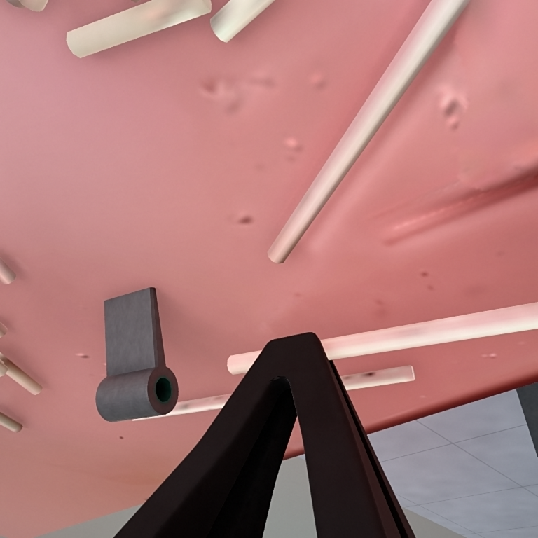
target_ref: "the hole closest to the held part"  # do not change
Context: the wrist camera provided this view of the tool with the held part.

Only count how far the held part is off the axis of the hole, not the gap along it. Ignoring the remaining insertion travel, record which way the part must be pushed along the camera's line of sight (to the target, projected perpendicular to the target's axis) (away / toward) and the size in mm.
Toward, 2.2 mm
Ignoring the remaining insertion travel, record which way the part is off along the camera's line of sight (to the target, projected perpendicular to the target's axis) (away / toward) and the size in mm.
Away, 2.2 mm
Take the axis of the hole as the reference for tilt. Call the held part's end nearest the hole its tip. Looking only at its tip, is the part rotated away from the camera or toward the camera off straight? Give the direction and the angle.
Away from the camera, 2°
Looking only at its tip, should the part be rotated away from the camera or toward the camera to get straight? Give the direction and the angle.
Toward the camera, 2°
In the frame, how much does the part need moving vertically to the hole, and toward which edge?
3.7 mm, toward the bottom edge
